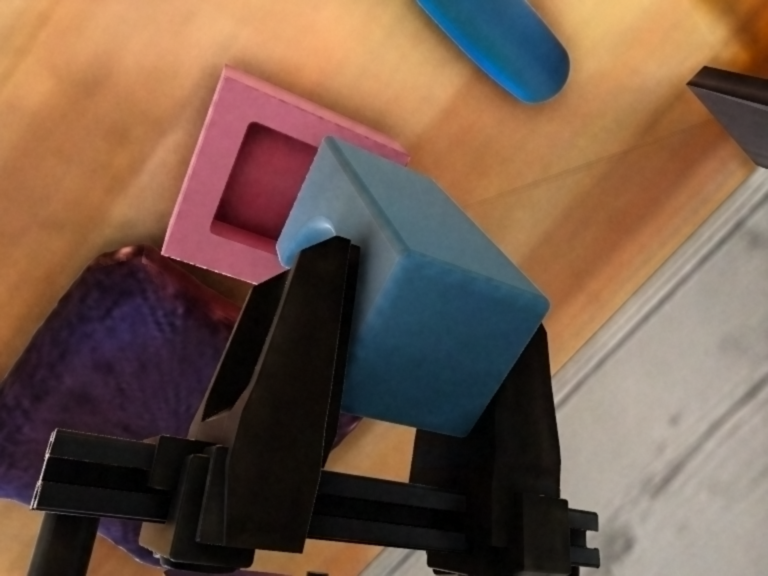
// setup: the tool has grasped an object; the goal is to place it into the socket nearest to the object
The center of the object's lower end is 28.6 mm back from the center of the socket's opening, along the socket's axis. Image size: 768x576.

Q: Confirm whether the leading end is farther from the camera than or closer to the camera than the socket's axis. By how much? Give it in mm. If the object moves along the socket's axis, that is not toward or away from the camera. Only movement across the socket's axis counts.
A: closer, 0.3 mm
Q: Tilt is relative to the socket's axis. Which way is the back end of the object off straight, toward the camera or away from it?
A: Away from the camera, by 5°.
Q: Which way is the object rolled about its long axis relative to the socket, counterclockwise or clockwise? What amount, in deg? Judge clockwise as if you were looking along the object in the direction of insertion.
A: clockwise, 1°
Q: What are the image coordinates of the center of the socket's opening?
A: [285, 199]
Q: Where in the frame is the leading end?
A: [354, 211]
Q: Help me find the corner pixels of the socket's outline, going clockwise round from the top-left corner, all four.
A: [250, 119], [363, 166], [316, 269], [207, 232]
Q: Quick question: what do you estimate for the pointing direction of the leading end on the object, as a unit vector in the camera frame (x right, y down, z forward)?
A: [-0.27, -0.49, 0.83]
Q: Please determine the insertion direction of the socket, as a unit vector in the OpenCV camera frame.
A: [-0.21, -0.43, 0.88]
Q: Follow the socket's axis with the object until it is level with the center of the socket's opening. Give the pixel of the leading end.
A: [336, 179]
